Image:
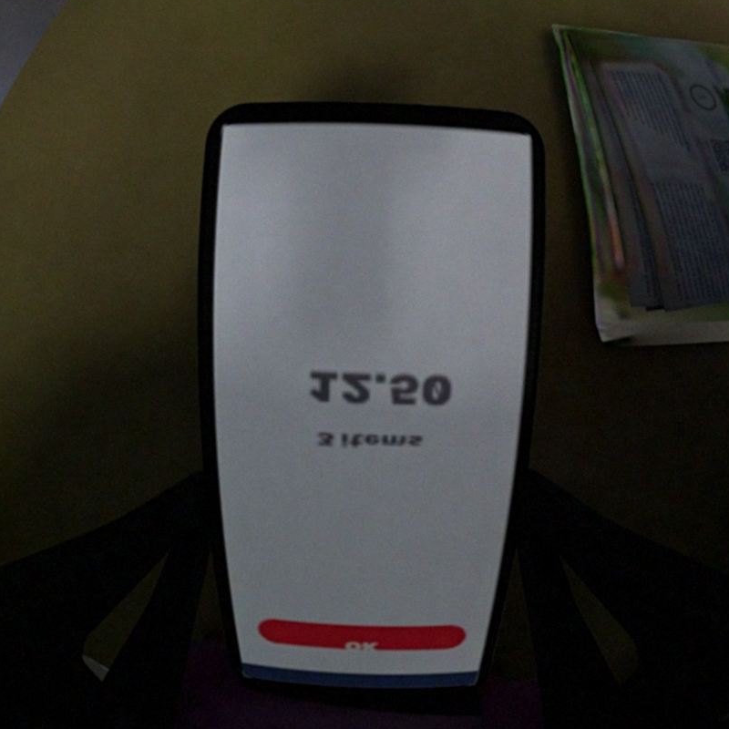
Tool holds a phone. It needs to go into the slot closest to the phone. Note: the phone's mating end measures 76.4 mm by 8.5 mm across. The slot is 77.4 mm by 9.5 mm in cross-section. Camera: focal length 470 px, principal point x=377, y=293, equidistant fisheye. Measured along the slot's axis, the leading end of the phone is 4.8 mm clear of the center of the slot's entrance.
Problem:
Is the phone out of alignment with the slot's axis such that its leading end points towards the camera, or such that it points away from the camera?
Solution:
towards
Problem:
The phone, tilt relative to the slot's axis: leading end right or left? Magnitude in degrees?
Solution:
0 deg
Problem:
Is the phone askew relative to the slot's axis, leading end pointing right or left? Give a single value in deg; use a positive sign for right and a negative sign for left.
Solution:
0
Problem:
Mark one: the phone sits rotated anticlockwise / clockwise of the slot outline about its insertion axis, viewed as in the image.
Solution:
anticlockwise
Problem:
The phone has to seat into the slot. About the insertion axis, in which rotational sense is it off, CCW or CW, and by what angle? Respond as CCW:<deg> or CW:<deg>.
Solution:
CCW:6
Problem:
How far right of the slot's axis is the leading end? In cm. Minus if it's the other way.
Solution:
-0.02
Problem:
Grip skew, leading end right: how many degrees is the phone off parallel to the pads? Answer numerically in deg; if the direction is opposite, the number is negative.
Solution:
0
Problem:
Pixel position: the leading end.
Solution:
x=358, y=689
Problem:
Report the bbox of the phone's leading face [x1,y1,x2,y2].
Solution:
[246, 670, 471, 695]
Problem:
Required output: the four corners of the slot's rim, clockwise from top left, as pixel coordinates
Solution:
x=243, y=663, x=484, y=691, x=485, y=715, x=234, y=684
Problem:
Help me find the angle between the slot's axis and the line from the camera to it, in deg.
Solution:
28
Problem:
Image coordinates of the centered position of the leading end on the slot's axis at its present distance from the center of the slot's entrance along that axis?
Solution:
x=359, y=689
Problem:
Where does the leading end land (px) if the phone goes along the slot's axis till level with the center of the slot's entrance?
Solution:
x=358, y=695
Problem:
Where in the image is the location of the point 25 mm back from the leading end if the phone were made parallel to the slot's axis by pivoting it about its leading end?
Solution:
x=359, y=647
